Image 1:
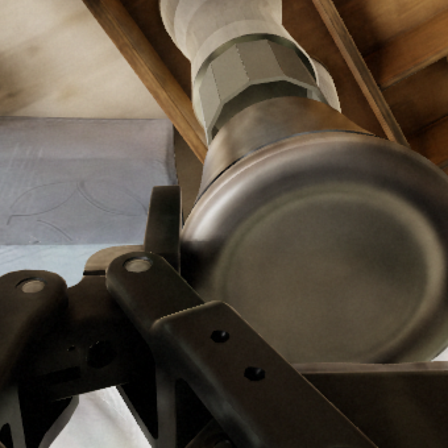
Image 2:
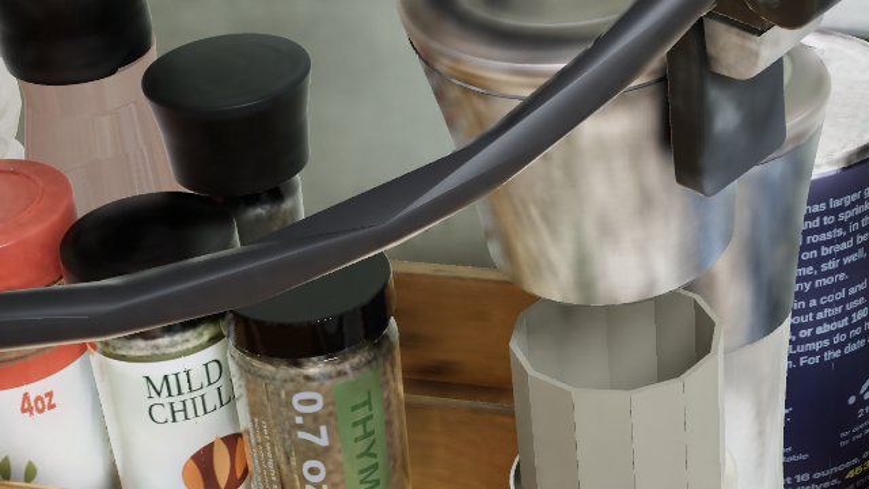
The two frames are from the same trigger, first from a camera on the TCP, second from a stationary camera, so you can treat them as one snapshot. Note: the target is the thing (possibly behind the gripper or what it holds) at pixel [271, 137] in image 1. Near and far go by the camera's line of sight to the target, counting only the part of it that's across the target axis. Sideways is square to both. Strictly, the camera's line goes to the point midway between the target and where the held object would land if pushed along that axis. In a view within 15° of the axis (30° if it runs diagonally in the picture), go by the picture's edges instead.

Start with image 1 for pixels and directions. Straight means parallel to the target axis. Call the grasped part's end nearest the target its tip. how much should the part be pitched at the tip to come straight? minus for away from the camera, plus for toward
+8°

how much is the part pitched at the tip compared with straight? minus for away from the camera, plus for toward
-8°
